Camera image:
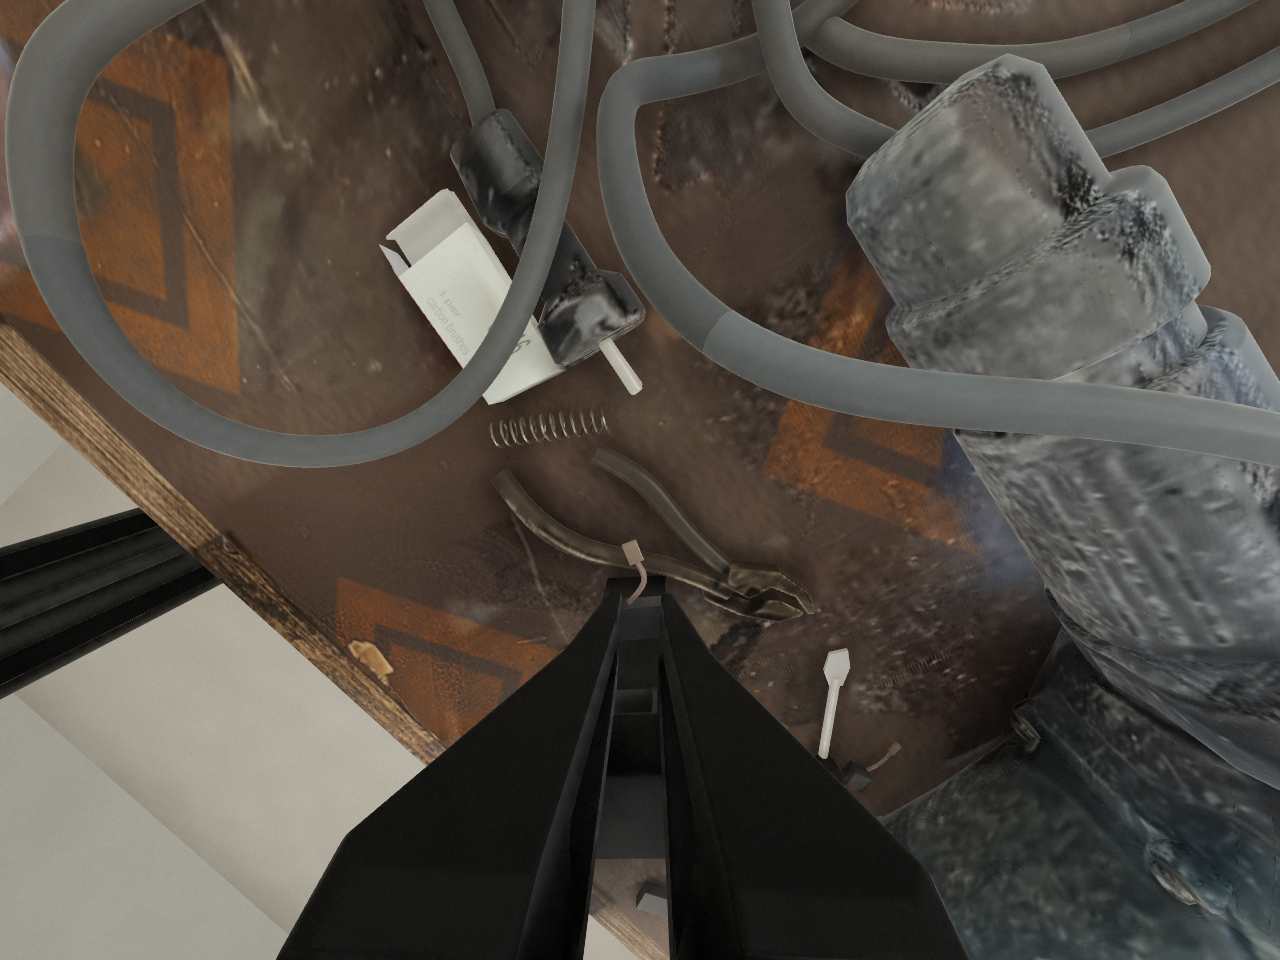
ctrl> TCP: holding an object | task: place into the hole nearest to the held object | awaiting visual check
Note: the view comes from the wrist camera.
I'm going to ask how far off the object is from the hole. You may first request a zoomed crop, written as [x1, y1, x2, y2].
[480, 490, 780, 790]
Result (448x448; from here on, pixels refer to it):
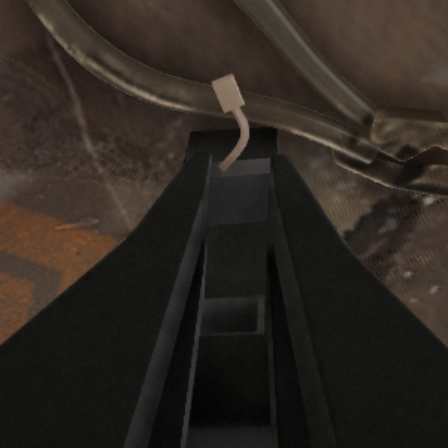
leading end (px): (238, 215)
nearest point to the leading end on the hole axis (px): (205, 223)
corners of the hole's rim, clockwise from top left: (179, 299), (258, 296), (257, 331), (172, 334)
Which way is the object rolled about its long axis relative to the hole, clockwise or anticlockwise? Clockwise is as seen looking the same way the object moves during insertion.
anticlockwise
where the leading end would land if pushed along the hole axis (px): (248, 306)
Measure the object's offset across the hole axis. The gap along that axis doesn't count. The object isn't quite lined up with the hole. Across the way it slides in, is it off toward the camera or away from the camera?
away
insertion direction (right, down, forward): [0.09, 0.95, 0.29]
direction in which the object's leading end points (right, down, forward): [-0.01, 0.96, 0.28]
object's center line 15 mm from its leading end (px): (239, 143)
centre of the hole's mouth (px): (216, 314)
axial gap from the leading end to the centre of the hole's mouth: 21 mm
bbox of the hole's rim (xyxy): [172, 296, 258, 334]
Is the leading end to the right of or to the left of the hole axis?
right
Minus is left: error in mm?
6 mm
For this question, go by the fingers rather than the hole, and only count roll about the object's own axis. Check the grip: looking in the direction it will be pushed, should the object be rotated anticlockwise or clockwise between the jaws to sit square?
It should be rotated clockwise between the jaws.
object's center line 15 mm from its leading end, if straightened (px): (230, 144)
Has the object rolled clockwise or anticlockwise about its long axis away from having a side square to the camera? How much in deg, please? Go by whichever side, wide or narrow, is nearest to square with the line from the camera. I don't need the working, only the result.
9 degrees anticlockwise
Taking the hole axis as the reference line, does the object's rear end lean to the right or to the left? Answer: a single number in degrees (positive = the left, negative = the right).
-6
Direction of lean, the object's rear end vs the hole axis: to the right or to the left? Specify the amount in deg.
6 degrees right
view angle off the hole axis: 45 degrees
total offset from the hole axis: 6 mm
